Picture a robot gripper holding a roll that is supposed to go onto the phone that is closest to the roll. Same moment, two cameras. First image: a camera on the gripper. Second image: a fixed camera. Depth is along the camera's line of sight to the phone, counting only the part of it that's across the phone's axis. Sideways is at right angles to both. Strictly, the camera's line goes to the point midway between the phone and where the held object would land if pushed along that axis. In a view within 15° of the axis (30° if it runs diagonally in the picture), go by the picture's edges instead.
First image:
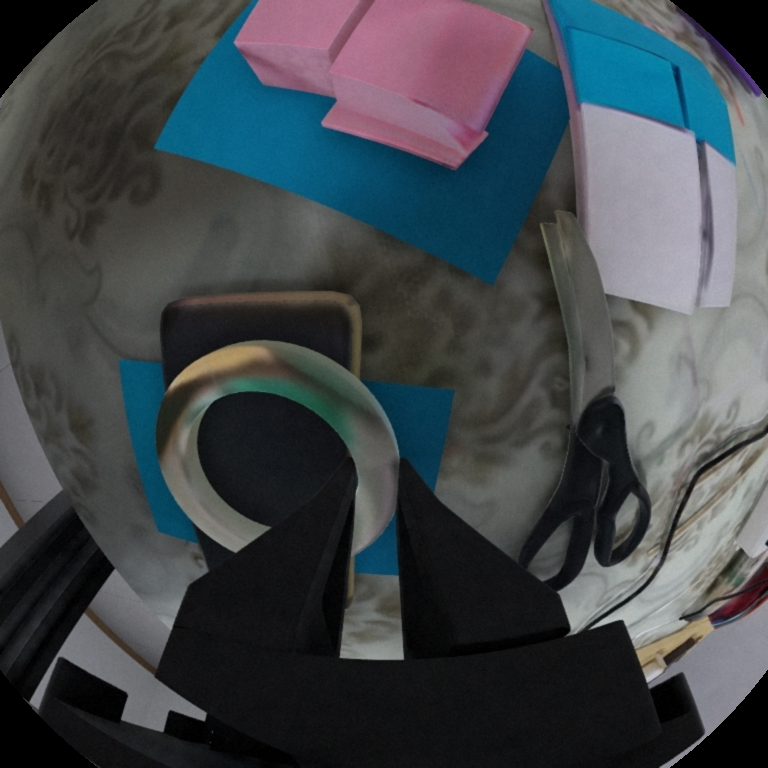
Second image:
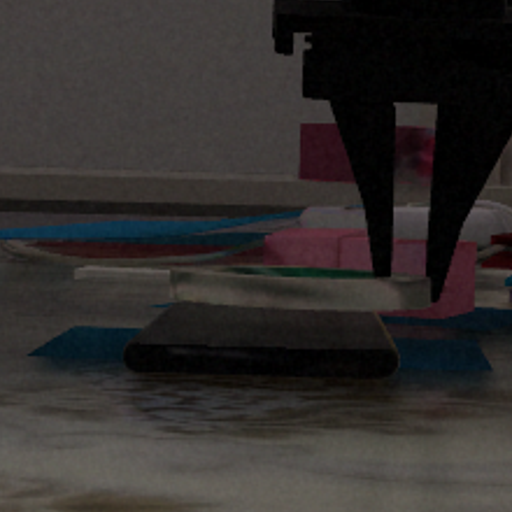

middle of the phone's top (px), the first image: (257, 497)
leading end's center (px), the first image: (273, 465)
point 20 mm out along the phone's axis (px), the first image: (241, 528)
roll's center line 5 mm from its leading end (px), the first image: (269, 472)
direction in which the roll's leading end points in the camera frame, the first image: [-0.01, -0.30, 0.95]
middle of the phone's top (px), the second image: (266, 321)
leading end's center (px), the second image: (300, 300)
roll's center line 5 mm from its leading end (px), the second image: (300, 286)
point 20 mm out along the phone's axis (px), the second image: (268, 263)
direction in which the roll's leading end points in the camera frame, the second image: [-0.04, 1.00, 0.08]
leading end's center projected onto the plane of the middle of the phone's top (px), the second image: (299, 317)
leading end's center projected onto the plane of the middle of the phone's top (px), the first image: (277, 457)
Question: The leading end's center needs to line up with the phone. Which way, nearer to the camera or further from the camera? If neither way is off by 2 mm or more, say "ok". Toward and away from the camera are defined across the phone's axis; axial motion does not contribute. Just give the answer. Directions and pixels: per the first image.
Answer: further
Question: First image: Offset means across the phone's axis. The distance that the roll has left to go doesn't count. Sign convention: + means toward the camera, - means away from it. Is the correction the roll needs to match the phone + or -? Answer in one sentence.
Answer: The correction is -.
